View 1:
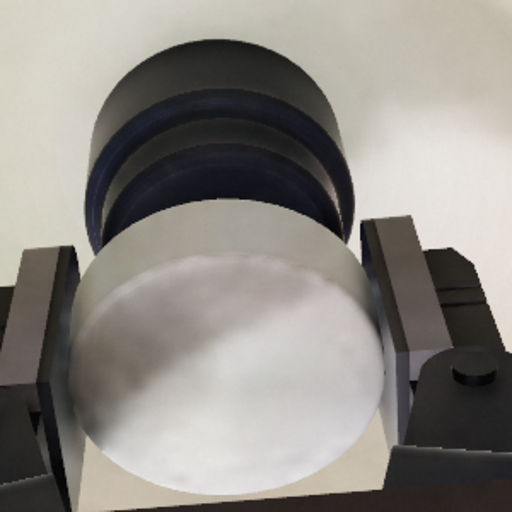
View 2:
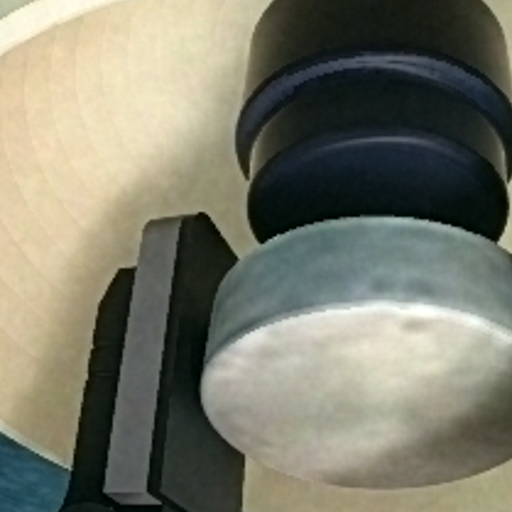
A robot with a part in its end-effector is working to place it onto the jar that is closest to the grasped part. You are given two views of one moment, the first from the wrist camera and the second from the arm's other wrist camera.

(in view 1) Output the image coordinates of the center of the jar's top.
(223, 260)
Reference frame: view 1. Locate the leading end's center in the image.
(223, 322)
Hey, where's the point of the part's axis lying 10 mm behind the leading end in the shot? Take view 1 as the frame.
(226, 372)
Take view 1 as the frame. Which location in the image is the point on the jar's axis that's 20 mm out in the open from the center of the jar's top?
(229, 341)
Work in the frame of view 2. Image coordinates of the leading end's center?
(381, 326)
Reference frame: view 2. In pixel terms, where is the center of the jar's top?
(377, 227)
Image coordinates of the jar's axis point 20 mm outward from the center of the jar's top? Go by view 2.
(376, 361)
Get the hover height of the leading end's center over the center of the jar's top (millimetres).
15.3
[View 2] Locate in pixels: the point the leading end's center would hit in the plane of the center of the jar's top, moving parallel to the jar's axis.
(381, 225)
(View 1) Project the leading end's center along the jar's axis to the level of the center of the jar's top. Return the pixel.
(219, 261)
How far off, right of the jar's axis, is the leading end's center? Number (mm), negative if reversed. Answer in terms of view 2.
0.5
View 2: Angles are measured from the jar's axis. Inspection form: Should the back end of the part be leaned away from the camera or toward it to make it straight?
The back end should be leaned 5° away from the camera.
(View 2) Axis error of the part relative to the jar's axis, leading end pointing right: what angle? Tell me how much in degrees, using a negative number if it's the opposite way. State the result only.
1
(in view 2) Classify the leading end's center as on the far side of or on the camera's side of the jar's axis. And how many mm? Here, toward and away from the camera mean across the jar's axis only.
0.4 mm to the camera's side
